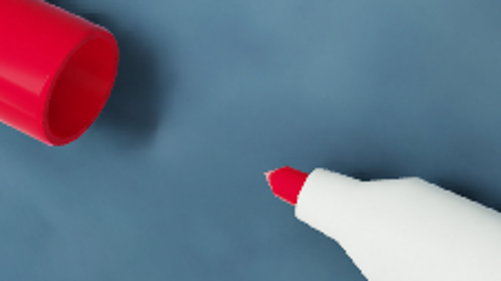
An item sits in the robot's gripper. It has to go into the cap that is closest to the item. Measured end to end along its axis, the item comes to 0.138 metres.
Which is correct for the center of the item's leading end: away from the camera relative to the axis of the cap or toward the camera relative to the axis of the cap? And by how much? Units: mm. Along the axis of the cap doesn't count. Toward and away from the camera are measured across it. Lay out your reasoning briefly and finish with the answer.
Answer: Leading end at (264, 173), cap at (81, 88)
Gap along the axis ≈ 27.3 mm
Pushed straight in, it lands at (88, 90)
Its miss has a component of 7.1 px away from the camera
Scale that way ≈ 3.51 px/mm
Offset = 7.1 / 3.51 = 2.0 mm
Final answer: Away, 2.0 mm
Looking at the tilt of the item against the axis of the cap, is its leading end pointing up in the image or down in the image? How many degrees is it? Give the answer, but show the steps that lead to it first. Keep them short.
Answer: Leading end at (264, 173)
20 mm back along its center line: (406, 235)
If it were straight, that would be at (405, 239)
The difference has a component of 3.7 px up in the image
At about 8.26 px/mm, that's 3.7 / 8.26 = 0.4 mm
Its back end leans asin(0.4 / 20) = 1° that way, so its leading end points down in the image
Final answer: Down, 1°
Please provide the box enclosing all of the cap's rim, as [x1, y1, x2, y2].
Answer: [47, 38, 114, 138]
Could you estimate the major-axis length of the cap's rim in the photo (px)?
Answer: 109 px
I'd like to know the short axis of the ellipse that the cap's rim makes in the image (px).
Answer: 50 px
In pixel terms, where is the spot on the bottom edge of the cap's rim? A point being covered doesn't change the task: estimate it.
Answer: (57, 137)
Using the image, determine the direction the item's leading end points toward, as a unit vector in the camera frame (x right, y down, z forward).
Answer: [-0.87, -0.35, 0.34]
